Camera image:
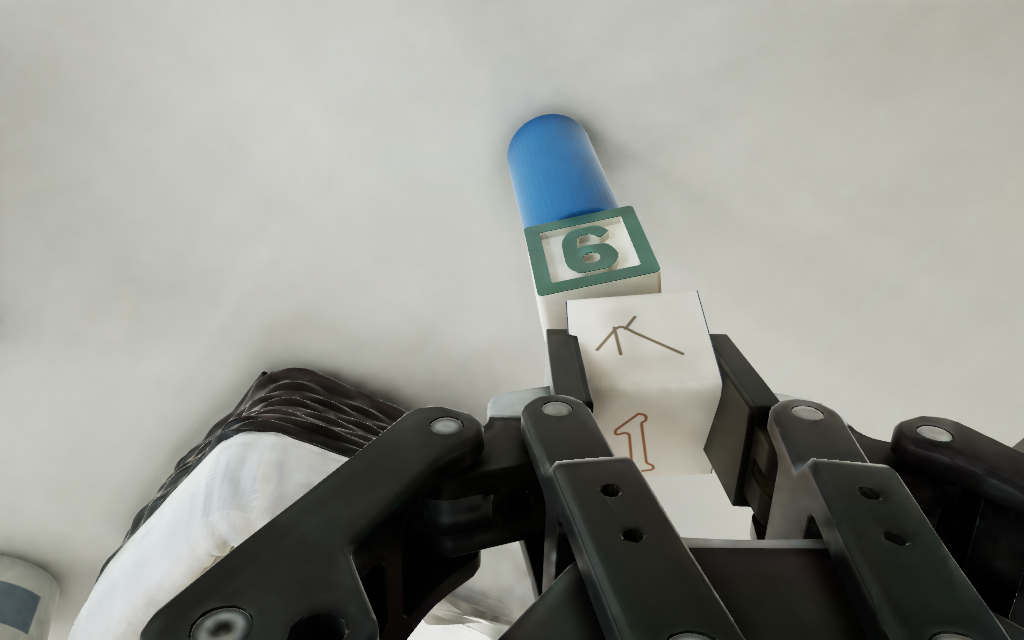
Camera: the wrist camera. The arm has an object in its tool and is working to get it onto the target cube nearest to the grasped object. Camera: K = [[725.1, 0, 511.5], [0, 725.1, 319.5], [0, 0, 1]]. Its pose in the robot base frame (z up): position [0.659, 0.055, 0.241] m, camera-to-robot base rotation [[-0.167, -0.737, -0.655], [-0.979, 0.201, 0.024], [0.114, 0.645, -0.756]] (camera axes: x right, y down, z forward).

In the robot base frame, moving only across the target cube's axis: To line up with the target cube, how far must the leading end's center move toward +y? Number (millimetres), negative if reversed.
5
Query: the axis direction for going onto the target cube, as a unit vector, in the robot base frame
[0.00, 0.00, -1.00]
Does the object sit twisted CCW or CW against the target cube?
It sits twisted 4° CW.
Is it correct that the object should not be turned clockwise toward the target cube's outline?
Yes
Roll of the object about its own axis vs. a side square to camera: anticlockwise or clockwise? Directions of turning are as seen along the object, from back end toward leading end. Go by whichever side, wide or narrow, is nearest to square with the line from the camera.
Clockwise
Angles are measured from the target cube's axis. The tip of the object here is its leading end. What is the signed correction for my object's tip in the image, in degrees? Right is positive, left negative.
-6°
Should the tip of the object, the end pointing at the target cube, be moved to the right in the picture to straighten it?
No
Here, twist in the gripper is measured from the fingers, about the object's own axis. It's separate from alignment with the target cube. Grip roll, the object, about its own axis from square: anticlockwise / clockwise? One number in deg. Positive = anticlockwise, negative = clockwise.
7
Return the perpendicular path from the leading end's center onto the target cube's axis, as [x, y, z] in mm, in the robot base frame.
[1.6, 5.4, 0.0]
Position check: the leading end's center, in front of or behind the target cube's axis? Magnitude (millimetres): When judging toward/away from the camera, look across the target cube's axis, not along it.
2 mm behind
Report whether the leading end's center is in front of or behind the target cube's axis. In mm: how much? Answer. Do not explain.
2 mm behind
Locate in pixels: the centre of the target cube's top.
[605, 331]
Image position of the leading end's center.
[630, 340]
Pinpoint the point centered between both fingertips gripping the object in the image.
[630, 372]
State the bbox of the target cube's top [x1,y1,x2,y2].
[537, 270, 666, 384]
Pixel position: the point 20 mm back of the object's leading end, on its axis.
[641, 401]
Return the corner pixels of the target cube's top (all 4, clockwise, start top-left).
[537, 296], [662, 270], [666, 362], [554, 384]
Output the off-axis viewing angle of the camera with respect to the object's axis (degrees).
43
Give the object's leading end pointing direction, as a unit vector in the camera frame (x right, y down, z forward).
[0.00, -0.65, 0.76]
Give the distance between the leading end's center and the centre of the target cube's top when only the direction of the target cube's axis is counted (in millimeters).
4
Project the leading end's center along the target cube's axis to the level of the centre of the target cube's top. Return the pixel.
[627, 331]
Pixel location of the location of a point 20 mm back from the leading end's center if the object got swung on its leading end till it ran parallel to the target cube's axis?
[651, 400]
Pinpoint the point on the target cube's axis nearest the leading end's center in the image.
[608, 340]
